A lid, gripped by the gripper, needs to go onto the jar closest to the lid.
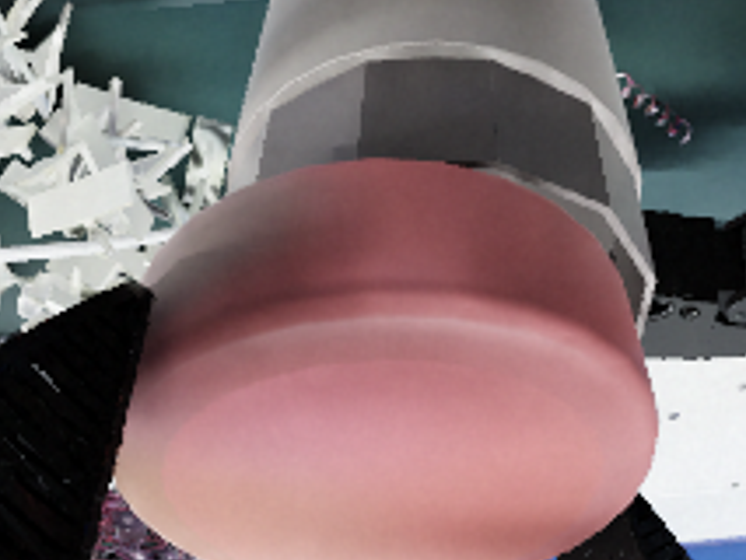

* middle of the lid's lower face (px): [379, 350]
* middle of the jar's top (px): [433, 322]
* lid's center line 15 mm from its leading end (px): [381, 427]
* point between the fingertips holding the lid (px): [391, 337]
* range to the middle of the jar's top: 14.5 cm
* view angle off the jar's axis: 53°
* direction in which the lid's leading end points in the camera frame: [-0.01, -0.63, 0.77]
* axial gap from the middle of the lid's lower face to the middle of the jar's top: 5.4 mm
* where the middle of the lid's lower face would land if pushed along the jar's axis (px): [381, 323]
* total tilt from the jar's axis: 6°
